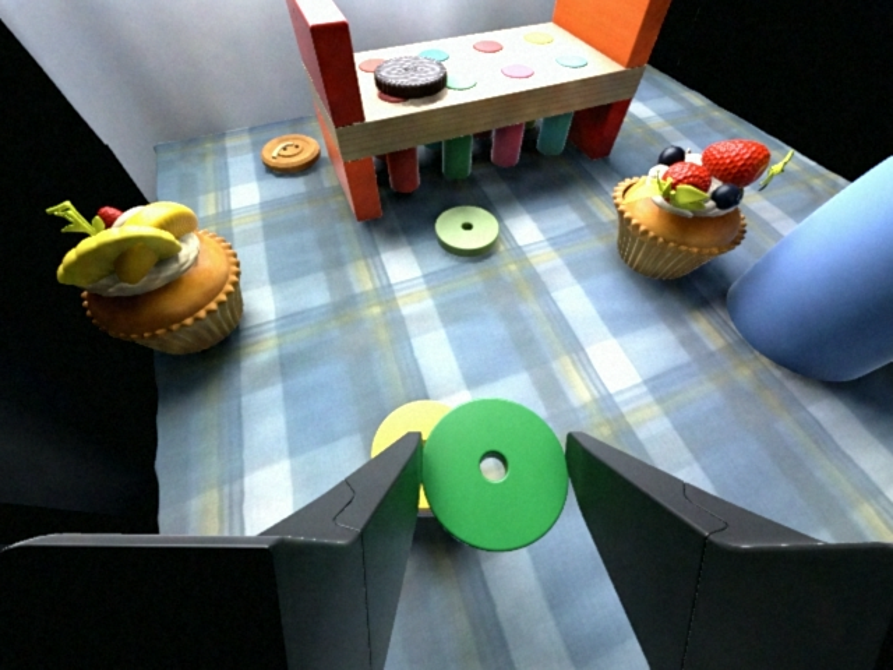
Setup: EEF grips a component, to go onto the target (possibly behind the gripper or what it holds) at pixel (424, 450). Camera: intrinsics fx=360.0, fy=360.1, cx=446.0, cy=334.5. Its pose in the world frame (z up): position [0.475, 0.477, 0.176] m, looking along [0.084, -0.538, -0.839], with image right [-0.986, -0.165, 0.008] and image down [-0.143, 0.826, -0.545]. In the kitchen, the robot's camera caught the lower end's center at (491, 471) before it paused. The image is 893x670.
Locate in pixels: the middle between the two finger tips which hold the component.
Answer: (488, 448)
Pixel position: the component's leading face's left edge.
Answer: (422, 471)
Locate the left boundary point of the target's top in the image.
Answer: (371, 450)
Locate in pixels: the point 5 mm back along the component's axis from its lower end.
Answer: (493, 467)
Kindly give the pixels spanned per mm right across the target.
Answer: 2.5
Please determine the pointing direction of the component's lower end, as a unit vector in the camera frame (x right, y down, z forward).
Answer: [0.02, 0.54, 0.84]
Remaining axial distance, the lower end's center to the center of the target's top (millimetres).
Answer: 31.0 mm
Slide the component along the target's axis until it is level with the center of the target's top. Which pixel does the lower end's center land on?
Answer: (482, 490)
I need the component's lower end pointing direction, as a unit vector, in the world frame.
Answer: [-0.02, -0.01, -1.00]
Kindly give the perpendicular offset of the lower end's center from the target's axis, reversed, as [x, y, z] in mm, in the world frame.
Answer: [24.6, -11.0, 0.0]
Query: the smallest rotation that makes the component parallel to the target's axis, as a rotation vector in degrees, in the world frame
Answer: [1, -1, 0]
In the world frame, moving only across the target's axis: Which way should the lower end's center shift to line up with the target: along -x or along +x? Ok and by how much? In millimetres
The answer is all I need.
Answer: 24.6 mm +x
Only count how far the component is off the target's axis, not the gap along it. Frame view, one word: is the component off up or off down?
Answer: down
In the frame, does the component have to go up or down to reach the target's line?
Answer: It has to go up in the frame.
